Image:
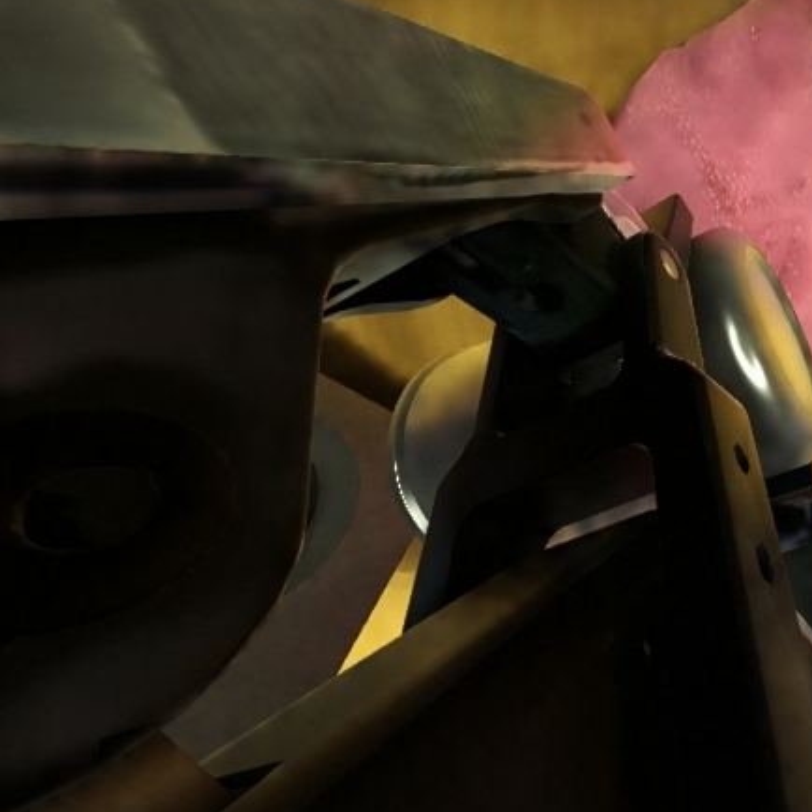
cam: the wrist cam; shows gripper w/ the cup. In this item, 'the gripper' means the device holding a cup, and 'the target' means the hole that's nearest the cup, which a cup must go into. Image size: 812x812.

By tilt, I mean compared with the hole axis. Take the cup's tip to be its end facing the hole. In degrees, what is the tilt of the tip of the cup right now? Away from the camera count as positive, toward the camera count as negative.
-9°
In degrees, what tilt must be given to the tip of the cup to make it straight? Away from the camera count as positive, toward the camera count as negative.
+9°
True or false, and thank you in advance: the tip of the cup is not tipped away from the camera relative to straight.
True
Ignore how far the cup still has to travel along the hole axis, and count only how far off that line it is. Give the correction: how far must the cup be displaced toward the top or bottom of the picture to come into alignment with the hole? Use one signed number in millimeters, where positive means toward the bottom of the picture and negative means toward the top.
+4.3 mm
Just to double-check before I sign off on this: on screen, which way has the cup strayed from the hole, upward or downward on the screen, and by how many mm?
Upward, 4.3 mm
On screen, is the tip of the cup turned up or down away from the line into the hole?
down
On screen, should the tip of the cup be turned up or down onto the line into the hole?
up
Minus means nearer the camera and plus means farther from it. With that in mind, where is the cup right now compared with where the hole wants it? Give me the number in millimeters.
+27.4 mm
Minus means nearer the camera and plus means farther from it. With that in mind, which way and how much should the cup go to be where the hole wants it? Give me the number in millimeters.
-27.4 mm
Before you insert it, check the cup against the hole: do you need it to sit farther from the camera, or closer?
Closer
